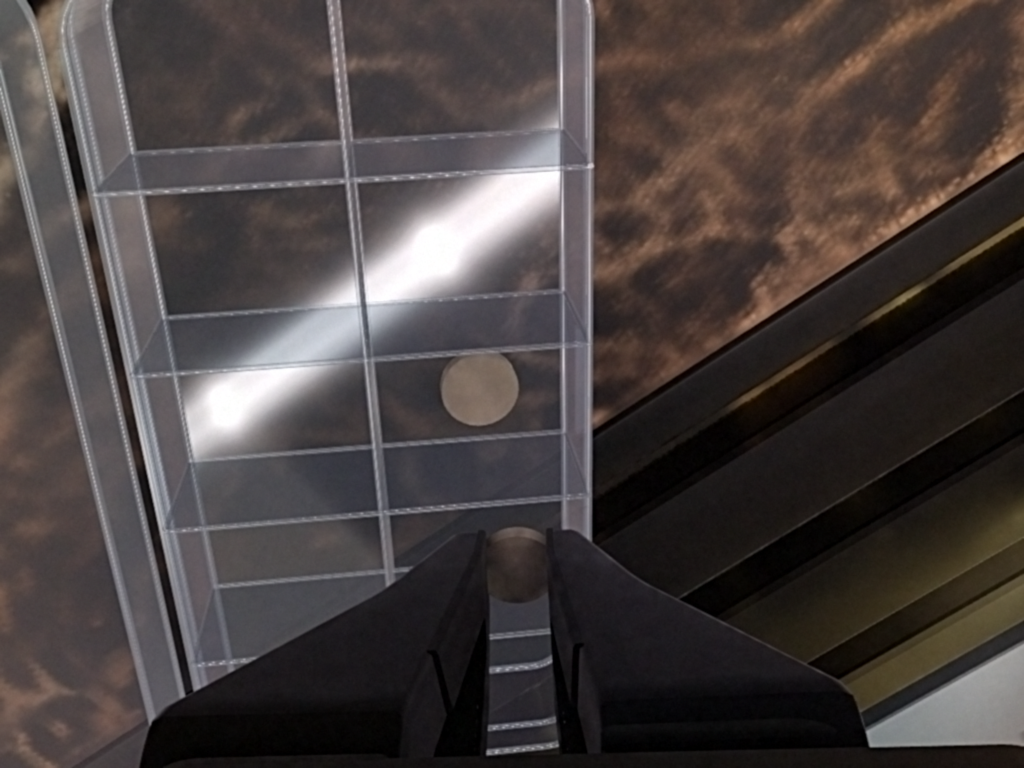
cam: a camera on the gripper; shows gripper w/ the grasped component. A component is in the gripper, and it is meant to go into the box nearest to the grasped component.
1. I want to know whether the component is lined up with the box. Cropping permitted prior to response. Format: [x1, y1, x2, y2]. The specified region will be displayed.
[300, 260, 800, 760]
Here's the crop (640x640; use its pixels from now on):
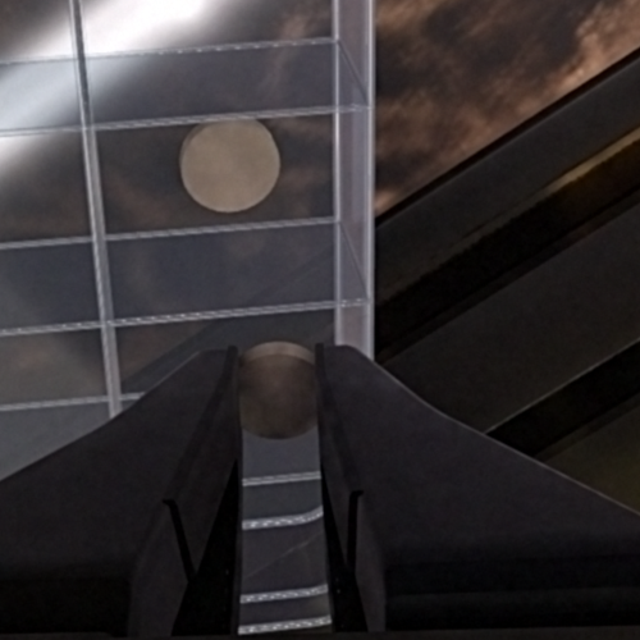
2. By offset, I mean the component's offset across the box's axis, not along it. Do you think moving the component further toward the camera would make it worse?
Yes
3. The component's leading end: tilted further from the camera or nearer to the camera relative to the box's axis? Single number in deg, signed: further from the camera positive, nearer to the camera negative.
+1.5
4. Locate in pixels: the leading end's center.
(277, 378)
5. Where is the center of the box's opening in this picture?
(242, 400)
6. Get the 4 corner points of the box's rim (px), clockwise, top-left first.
(107, 327), (366, 304), (366, 467), (123, 491)
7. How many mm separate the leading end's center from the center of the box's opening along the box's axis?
1 mm
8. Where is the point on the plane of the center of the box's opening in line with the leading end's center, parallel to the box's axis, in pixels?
(276, 372)
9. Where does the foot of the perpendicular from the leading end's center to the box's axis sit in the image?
(243, 406)
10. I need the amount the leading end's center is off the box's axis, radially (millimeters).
6 mm
